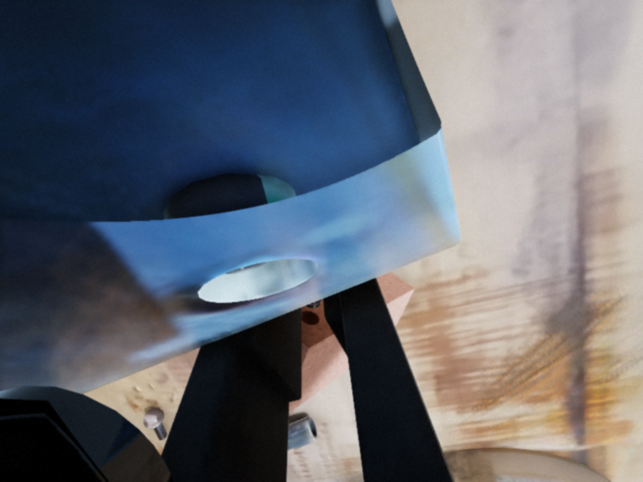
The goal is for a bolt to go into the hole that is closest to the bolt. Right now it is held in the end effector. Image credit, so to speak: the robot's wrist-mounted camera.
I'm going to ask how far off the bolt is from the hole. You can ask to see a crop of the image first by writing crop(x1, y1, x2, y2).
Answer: crop(250, 250, 350, 350)
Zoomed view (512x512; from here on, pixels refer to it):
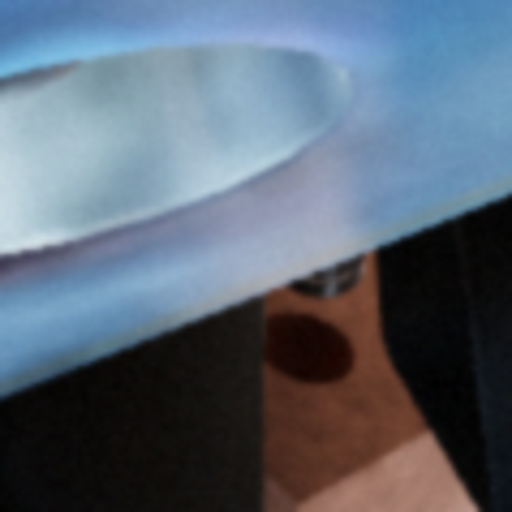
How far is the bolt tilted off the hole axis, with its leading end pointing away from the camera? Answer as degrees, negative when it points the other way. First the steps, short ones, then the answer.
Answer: If it were straight, the bolt would be seen about 54° from end-on
It's seen about 49° from end-on
Its rear end leans 54 - 49 = 5° toward the camera, so its leading end points away from the camera
So: 5
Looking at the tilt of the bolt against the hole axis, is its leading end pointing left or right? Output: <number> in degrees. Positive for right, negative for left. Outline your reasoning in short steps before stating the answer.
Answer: Leading end at (319, 276)
10 mm back along its center line: (329, 150)
If it were straight, that would be at (363, 149)
The difference has a component of 31.8 px left
At about 16.36 px/mm, that's 31.8 / 16.36 = 1.9 mm
Its rear end leans asin(1.9 / 10) = 11° that way, so its leading end points right
So: 11
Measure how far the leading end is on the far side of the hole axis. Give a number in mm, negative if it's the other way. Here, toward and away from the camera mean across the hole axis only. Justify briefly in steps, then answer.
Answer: Leading end at (319, 276), hole at (305, 347)
Gap along the axis ≈ 2.3 mm
Pushed straight in, it lands at (309, 304)
Its miss has a component of 42.0 px away from the camera
Scale that way ≈ 9.92 px/mm
Offset = 42.0 / 9.92 = 4.2 mm
So: 4.2
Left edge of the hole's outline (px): (255, 329)
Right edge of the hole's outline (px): (354, 365)
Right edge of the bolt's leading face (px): (363, 285)
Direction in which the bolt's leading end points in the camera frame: [-0.08, 0.87, 0.49]
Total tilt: 13°
